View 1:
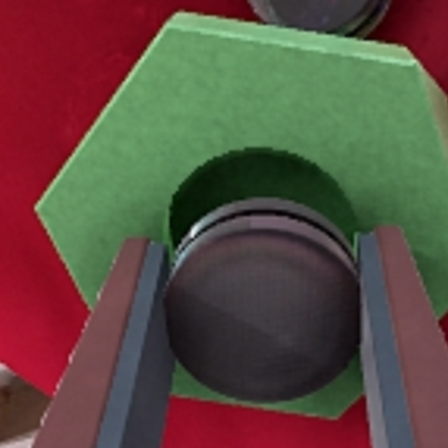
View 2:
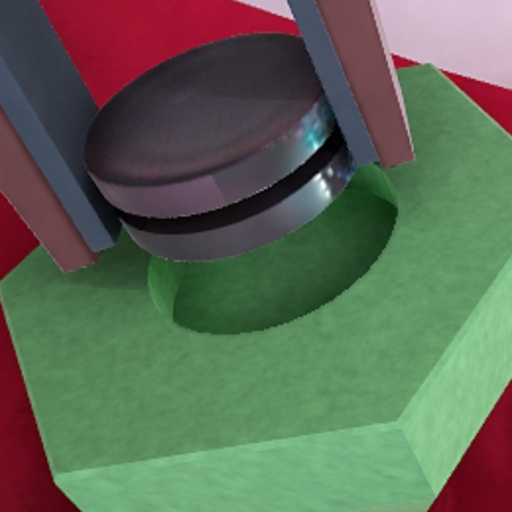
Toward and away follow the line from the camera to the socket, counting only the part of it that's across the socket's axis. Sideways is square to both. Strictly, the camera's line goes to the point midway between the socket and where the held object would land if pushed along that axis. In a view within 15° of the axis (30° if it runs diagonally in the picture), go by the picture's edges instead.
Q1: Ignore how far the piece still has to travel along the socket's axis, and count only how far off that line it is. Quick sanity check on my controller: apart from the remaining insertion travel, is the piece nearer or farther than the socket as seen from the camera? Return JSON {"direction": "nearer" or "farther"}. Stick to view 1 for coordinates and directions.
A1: {"direction": "farther"}

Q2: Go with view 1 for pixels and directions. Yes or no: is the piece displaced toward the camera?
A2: No

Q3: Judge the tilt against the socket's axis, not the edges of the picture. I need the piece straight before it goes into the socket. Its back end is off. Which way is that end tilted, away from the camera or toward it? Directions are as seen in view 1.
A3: Away from the camera.

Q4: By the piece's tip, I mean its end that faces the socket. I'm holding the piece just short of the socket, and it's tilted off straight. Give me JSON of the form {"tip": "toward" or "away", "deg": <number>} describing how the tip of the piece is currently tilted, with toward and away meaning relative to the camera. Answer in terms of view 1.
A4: {"tip": "toward", "deg": 2}

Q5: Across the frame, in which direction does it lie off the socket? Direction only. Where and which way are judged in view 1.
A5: right

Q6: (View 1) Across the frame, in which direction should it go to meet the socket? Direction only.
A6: left
